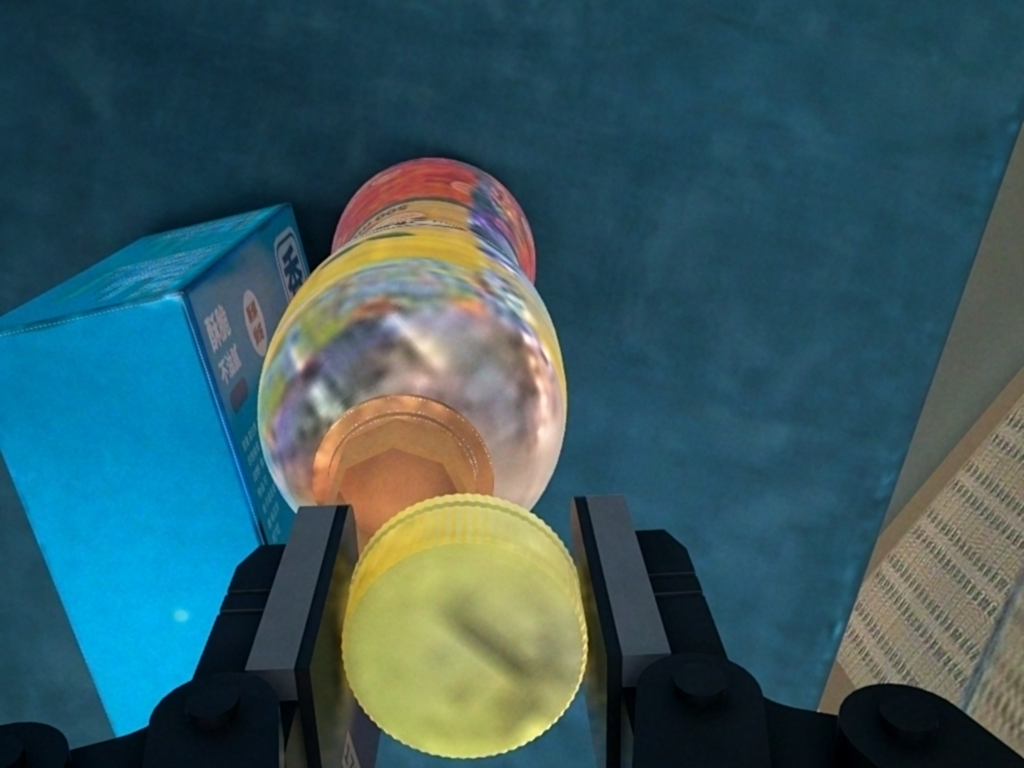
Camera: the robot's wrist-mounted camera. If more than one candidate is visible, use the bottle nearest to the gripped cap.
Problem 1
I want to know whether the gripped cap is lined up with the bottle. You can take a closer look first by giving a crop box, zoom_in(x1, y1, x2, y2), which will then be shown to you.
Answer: zoom_in(220, 280, 700, 760)
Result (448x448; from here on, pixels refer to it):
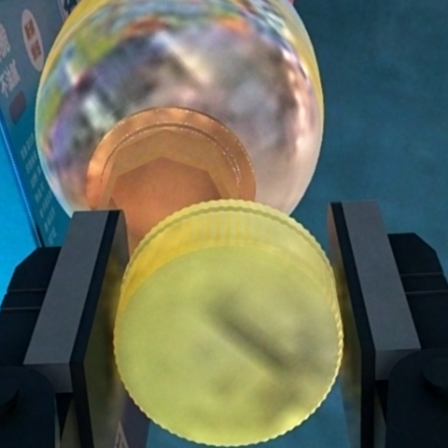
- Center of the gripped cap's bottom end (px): [229, 299]
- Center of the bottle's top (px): [166, 215]
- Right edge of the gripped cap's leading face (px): [335, 311]
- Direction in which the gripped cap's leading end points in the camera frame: [-0.02, -0.25, 0.97]
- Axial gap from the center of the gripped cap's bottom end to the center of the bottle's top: 35.4 mm
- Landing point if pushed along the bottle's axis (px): [233, 199]
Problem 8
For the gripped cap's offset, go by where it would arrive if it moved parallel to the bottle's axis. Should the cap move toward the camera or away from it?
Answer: away
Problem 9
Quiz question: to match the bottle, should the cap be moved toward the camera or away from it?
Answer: Away from it
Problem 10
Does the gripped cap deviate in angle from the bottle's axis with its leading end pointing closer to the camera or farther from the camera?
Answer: Farther
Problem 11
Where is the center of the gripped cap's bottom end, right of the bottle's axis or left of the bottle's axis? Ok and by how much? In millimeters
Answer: Right, 11.4 mm
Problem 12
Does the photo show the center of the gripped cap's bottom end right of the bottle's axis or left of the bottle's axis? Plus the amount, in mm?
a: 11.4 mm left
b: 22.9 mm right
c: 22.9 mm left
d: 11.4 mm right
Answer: d
